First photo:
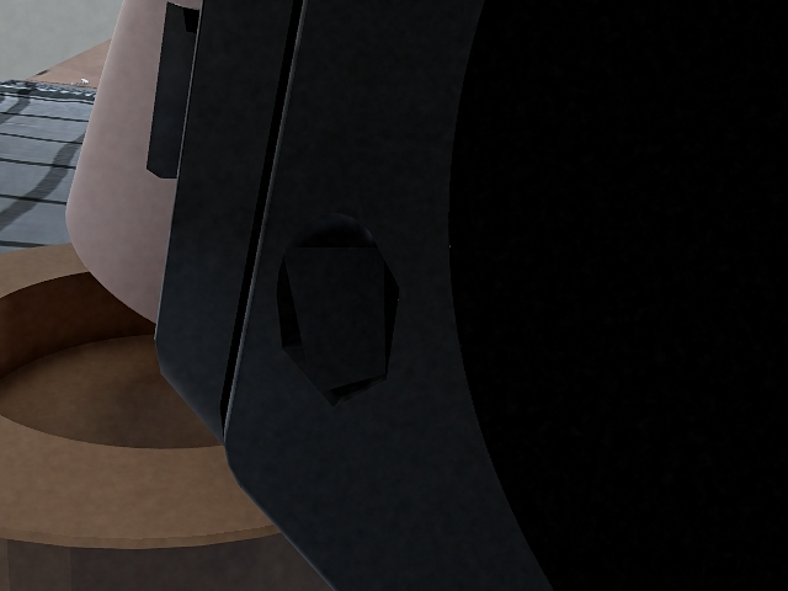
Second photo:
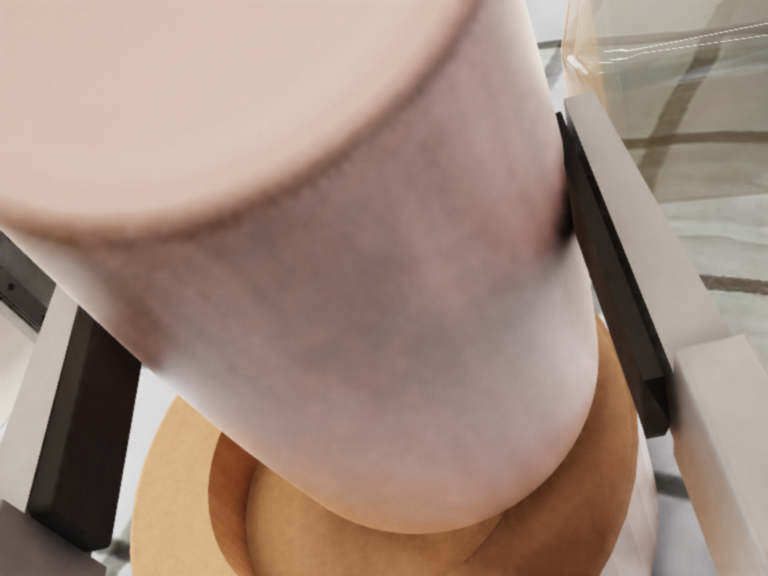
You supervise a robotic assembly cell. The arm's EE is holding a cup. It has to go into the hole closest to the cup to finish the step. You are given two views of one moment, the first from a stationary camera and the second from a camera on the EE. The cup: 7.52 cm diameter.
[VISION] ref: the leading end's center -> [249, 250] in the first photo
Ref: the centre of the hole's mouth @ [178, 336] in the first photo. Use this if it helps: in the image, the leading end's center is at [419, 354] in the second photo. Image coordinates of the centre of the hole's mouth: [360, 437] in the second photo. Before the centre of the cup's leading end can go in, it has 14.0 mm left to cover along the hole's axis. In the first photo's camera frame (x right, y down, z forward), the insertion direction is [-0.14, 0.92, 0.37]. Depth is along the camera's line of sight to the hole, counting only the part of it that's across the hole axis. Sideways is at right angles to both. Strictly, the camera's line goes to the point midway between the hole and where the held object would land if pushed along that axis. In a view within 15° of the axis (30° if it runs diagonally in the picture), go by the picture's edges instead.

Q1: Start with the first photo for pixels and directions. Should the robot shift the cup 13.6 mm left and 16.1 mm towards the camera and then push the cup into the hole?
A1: Not yet. Tilt the cup's top 13 degrees left and 13 degrees away from the camera, pivoting on its leading end. Then make that move, and guide it straight in.
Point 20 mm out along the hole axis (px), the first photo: [181, 243]
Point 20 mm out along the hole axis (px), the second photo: [324, 389]
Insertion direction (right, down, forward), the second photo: [0.36, 0.64, 0.68]
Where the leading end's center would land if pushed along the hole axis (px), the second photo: [439, 389]
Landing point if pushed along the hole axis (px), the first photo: [245, 308]
